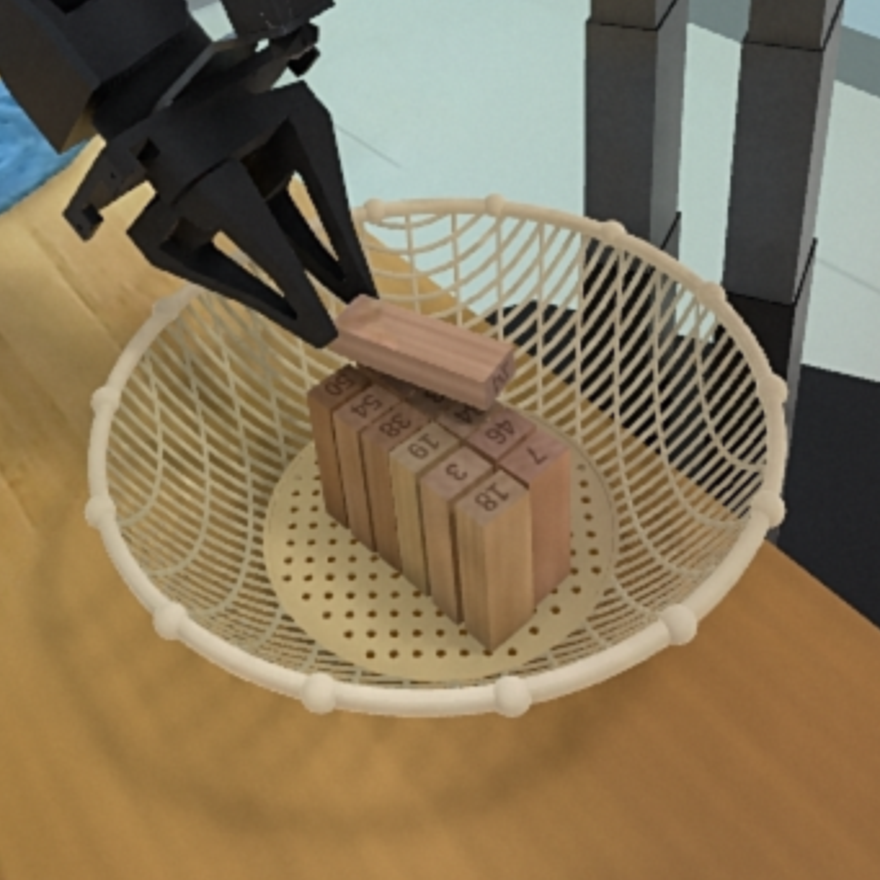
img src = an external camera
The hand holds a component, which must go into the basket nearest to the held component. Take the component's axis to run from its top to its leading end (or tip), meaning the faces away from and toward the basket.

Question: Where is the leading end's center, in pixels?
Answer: x=422, y=363

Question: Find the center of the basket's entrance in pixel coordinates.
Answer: x=426, y=390

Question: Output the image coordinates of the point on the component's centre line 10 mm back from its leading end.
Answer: x=419, y=342

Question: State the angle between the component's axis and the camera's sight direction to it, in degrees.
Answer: 48°

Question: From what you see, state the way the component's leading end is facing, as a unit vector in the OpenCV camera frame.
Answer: [0.12, 0.84, 0.53]

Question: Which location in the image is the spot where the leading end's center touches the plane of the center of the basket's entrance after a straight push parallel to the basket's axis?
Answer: x=422, y=369

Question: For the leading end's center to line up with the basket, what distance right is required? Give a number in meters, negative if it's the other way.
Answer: 0.001

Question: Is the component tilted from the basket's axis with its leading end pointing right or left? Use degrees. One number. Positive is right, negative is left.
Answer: 1

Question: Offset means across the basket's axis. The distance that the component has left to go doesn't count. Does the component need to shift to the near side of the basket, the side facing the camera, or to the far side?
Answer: near

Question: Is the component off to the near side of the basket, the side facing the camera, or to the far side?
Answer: far

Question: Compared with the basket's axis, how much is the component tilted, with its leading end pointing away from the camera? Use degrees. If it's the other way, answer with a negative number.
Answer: -1

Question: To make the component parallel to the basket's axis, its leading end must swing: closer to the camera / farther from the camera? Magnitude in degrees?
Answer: farther, 1°
